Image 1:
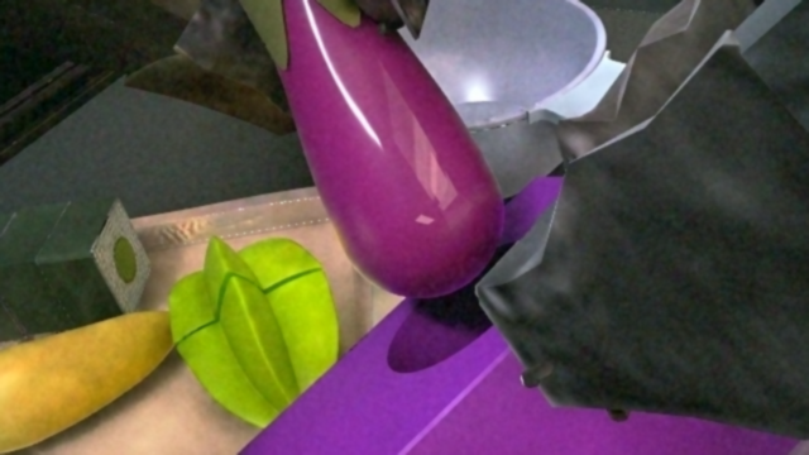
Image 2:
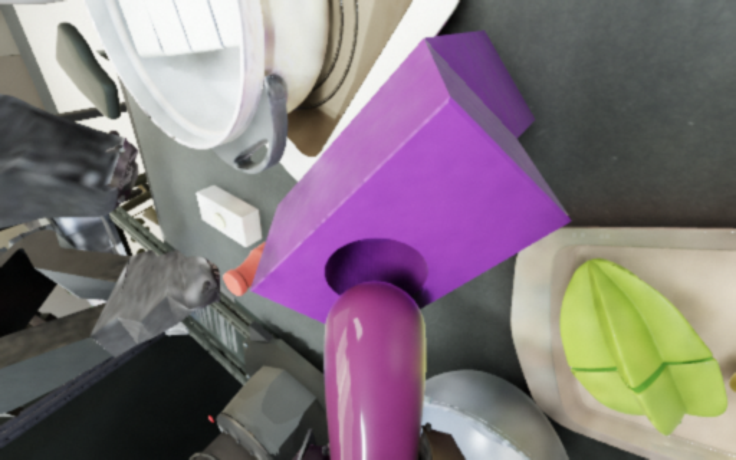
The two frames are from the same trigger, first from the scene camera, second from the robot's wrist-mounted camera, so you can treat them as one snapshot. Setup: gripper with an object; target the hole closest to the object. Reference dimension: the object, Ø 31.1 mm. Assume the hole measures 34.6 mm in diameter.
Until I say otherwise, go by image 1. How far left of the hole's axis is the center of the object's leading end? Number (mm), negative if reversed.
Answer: -1.4
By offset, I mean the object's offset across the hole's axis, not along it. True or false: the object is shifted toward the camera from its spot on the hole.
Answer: False
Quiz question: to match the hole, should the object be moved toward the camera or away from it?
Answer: Toward it
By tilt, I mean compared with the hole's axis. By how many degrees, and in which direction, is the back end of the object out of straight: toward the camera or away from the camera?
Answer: 15°, away from the camera
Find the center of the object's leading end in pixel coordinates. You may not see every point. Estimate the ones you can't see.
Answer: (458, 289)
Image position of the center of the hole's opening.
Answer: (460, 304)
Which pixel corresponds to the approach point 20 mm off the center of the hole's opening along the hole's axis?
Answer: (392, 222)
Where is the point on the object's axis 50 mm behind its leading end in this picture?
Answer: (334, 50)
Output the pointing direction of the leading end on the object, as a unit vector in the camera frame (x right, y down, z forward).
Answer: [0.46, 0.89, -0.03]
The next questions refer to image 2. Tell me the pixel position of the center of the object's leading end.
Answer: (375, 283)
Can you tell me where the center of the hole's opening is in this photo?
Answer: (376, 275)
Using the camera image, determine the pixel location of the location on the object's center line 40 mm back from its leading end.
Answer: (374, 421)
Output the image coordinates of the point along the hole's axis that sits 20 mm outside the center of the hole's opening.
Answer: (376, 328)
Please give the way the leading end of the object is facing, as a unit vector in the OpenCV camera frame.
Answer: [0.01, -0.89, 0.46]
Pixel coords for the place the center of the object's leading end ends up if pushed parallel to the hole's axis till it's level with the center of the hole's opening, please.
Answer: (375, 278)
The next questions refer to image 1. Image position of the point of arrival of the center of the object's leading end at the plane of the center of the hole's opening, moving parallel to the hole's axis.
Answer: (465, 297)
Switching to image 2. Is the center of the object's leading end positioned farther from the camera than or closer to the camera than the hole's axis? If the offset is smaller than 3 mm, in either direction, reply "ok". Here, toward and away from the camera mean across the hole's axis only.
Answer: ok
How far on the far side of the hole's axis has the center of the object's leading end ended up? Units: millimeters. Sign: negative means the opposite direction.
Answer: 1.9
